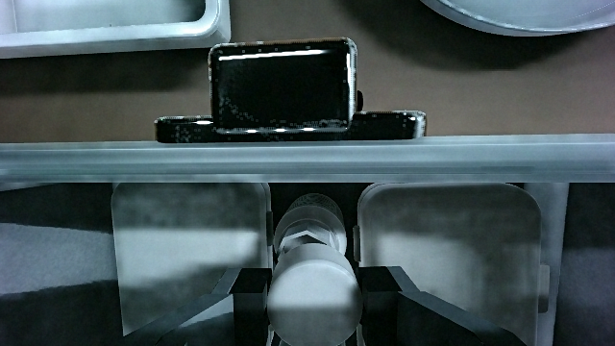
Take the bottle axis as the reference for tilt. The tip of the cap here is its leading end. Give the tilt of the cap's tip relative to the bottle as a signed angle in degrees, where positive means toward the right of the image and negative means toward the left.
-6°
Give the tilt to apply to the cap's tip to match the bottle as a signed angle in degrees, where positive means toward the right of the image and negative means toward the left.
+6°
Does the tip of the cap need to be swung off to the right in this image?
Yes.
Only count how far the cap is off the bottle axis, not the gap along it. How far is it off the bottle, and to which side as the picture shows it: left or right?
4.1 mm to the right
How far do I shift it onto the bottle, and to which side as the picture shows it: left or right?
4.1 mm to the left
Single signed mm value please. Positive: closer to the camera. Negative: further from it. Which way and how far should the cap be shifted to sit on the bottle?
4.8
